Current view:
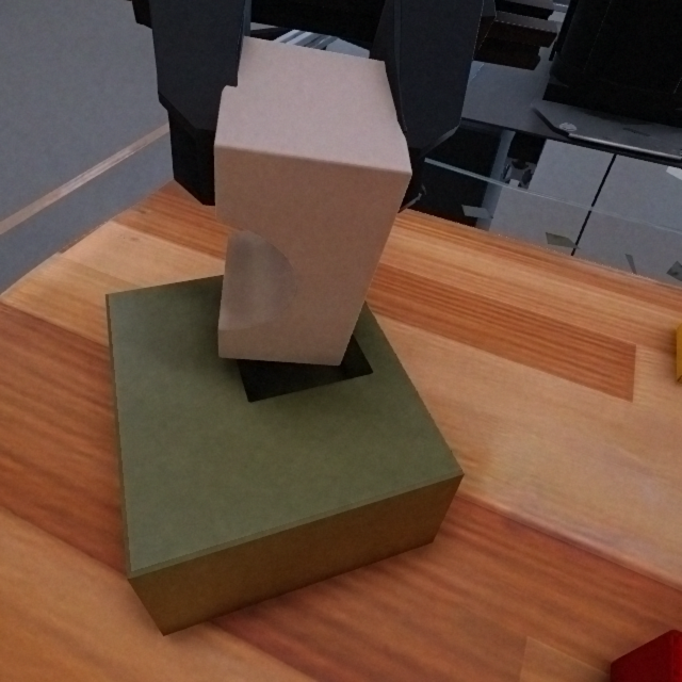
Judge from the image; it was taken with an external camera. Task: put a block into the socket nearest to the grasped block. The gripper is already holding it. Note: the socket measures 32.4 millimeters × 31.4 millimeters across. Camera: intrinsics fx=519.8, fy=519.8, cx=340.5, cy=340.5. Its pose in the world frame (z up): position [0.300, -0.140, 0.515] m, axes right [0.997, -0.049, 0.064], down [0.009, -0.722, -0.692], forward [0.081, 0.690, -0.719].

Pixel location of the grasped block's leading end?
[282, 313]

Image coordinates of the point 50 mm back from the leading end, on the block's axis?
[310, 161]

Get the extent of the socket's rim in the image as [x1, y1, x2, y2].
[223, 294, 373, 402]

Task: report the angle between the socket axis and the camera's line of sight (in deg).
44°

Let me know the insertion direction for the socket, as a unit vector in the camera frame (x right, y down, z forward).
[-0.06, 0.69, 0.72]

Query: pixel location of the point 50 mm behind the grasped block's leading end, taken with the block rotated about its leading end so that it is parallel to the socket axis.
[277, 125]

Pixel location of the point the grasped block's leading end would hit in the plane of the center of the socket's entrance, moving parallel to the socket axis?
[282, 330]

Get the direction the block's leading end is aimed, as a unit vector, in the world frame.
[-0.12, 0.21, -0.97]

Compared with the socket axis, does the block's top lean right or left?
right

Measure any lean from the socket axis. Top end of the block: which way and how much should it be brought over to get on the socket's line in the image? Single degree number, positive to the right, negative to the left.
-7°

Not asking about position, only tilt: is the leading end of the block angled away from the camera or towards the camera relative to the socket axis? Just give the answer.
away

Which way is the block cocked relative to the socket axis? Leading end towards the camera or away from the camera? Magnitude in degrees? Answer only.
away, 13°

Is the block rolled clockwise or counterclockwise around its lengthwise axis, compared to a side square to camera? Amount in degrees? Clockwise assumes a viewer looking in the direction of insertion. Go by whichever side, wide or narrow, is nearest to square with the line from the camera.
counterclockwise, 7°

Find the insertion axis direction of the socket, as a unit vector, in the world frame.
[0.00, 0.00, -1.00]

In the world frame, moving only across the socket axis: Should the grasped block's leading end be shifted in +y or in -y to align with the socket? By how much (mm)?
-y, 5 mm

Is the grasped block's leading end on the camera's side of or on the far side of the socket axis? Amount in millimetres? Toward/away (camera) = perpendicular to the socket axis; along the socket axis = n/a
far side, 5 mm

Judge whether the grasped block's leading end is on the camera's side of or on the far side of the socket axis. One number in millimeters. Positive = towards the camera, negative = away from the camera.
-5

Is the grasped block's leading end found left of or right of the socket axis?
left

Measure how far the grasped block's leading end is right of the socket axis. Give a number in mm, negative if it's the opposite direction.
-3

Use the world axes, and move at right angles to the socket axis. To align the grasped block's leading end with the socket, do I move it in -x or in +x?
+x

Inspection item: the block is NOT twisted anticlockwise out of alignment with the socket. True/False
True

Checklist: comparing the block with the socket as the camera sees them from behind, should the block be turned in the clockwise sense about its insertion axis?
No
